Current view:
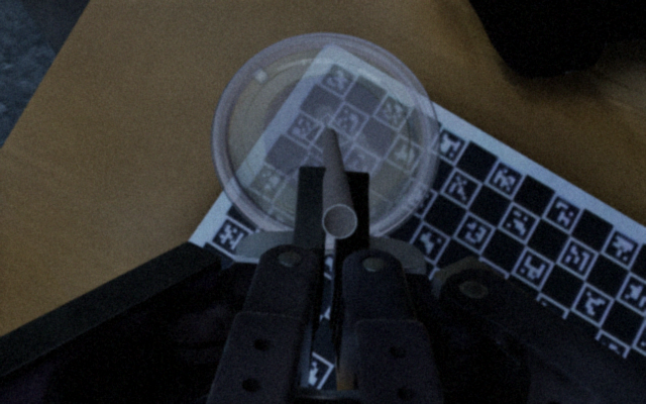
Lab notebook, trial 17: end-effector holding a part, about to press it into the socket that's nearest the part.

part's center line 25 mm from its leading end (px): (330, 139)

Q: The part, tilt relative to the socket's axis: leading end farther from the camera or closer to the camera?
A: farther

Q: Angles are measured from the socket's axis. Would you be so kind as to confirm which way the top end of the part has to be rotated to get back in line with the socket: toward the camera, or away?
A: Away
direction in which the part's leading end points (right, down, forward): [0.00, -0.16, 0.99]
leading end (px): (329, 134)
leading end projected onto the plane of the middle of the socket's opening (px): (329, 135)
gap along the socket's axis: 1 mm

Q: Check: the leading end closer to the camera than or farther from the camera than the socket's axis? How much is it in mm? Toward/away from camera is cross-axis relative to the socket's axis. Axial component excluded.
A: 1 mm closer

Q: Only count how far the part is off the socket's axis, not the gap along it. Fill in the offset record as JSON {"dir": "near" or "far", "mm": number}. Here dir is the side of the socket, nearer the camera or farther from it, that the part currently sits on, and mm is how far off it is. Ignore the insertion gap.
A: {"dir": "near", "mm": 1}
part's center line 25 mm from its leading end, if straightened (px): (332, 113)
